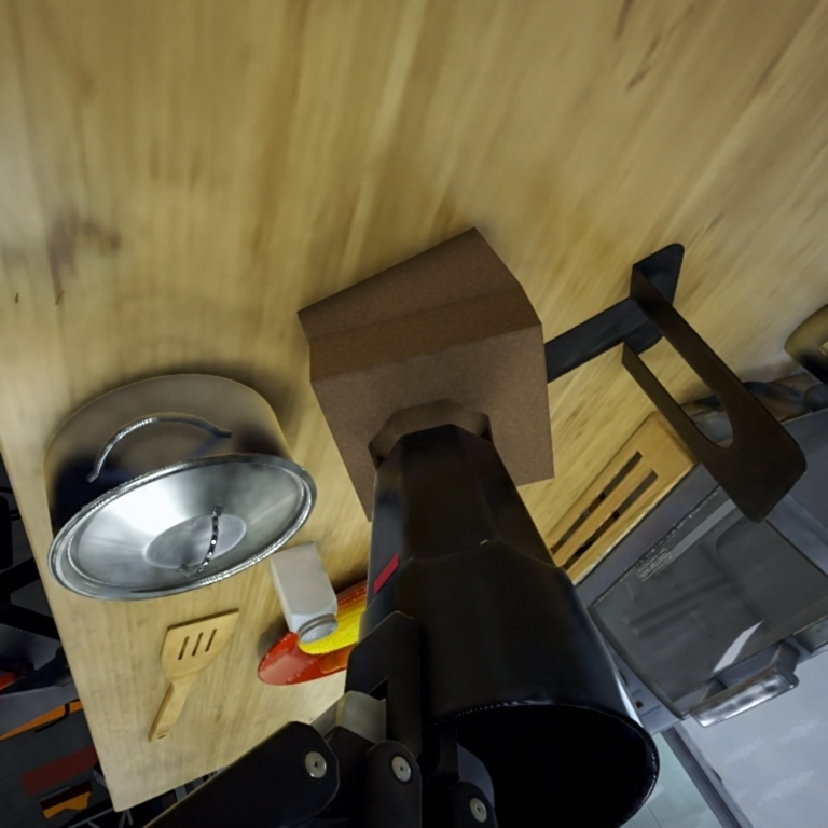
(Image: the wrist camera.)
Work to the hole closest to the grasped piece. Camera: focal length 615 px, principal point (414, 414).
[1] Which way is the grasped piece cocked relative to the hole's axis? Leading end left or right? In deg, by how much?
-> 0°
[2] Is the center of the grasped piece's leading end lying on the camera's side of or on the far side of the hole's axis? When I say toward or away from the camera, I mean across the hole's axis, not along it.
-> camera's side
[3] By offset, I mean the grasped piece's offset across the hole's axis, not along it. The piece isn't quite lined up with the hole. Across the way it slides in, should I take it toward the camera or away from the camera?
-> away
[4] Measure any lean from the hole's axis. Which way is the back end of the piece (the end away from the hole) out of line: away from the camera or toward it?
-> Toward it
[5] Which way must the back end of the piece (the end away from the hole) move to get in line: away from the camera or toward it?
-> Away from the camera
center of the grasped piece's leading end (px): (439, 476)
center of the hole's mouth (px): (432, 448)
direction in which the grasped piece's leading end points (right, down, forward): [-0.09, -0.51, 0.85]
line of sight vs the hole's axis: 45°
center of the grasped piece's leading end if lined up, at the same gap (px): (442, 493)
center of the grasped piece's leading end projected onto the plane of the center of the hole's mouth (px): (429, 431)
